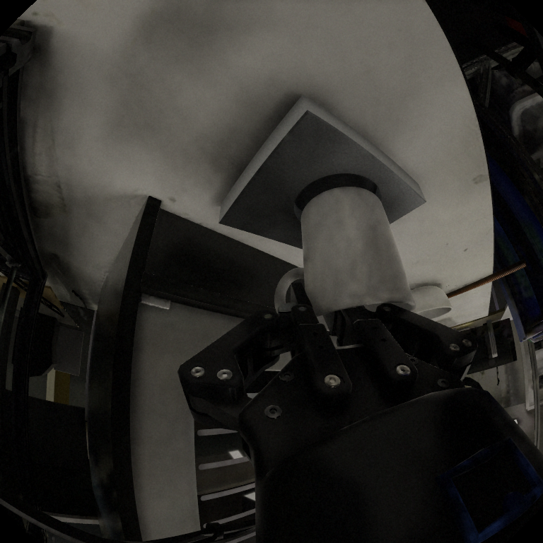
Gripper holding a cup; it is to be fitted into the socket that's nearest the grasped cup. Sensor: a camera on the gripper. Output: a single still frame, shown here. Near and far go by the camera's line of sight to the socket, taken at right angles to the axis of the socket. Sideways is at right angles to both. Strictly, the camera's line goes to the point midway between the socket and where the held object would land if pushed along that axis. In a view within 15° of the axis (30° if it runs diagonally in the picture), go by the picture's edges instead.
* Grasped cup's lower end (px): [341, 212]
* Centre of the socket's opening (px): [338, 206]
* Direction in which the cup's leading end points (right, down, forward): [-0.03, -0.91, 0.41]
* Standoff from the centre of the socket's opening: 2 mm
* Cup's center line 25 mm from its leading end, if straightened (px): [347, 239]
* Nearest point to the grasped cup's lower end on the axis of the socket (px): [339, 208]
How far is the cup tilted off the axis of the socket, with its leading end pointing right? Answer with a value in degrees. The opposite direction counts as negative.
-1
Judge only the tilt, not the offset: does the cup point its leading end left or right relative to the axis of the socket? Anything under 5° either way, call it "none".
none
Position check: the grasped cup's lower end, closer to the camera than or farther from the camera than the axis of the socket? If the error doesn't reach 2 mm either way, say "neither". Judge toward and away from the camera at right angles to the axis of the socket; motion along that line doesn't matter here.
Farther
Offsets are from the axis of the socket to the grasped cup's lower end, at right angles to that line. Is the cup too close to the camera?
No.
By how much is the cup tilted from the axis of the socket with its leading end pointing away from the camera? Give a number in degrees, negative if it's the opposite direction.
-1
